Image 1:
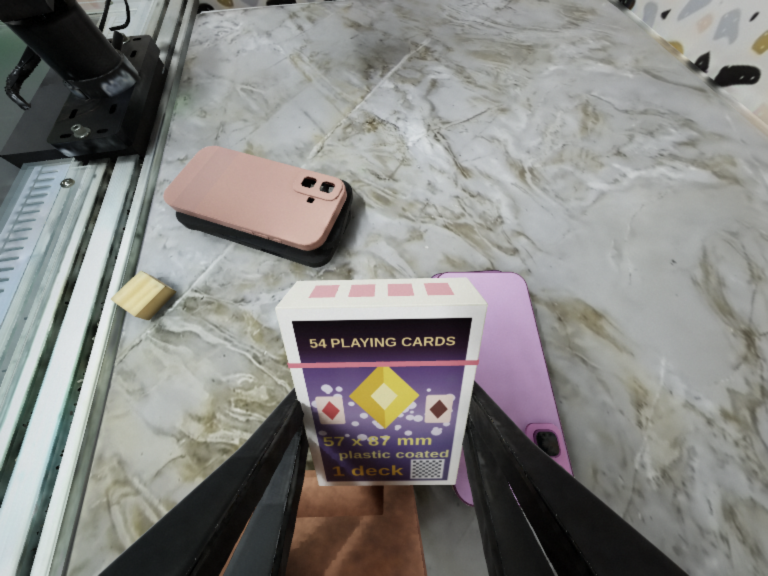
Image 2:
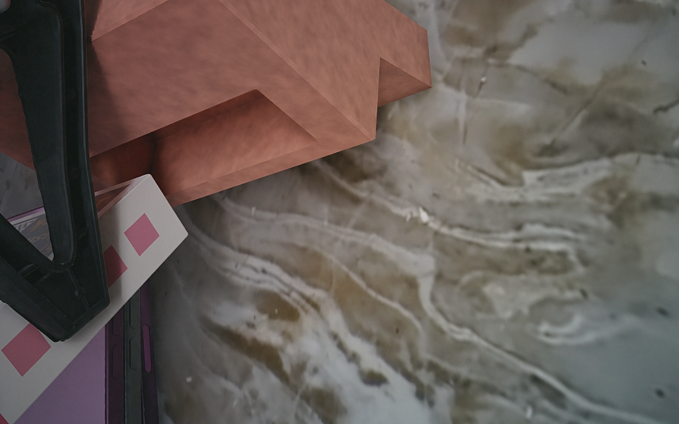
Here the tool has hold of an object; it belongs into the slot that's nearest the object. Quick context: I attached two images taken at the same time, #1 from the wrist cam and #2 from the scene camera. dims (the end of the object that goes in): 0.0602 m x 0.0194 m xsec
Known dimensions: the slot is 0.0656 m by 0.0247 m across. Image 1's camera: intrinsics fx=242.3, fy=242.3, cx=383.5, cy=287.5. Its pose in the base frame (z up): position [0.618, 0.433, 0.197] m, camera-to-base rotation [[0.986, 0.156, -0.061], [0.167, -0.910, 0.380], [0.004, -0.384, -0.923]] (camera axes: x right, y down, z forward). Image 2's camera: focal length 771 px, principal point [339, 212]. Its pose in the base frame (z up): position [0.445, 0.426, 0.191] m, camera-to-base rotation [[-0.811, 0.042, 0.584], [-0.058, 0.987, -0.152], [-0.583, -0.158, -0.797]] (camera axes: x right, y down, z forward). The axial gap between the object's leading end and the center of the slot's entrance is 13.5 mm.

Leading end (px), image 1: [386, 462]
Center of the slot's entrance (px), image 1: [313, 495]
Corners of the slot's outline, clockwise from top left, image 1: [257, 479], [383, 475], [383, 515], [227, 519]
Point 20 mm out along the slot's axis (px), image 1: [313, 450]
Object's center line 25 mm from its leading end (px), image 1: [385, 427]
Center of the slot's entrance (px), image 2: [191, 153]
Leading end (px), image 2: [94, 227]
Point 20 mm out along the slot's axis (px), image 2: [178, 219]
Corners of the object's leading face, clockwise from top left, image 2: [9, 221], [150, 172], [190, 234], [47, 274]
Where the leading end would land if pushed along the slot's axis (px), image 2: [105, 186]
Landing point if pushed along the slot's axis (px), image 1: [387, 492]
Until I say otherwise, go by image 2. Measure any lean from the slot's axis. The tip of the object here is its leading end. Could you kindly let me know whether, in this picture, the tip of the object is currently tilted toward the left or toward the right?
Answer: The tip is tilted toward the right.
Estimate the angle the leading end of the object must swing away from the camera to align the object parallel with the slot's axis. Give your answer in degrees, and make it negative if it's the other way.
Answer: -19
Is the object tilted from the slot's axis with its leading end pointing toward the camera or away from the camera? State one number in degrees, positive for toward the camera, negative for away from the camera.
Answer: -19
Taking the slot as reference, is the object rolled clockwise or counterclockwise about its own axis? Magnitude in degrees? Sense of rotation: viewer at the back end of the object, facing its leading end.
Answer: 1 deg clockwise
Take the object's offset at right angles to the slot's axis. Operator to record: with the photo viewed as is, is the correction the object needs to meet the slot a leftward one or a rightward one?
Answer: Rightward
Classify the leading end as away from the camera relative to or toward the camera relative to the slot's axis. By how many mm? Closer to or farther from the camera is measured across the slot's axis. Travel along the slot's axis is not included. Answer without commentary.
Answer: 28.0 mm away
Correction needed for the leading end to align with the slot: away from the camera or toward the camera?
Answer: Toward
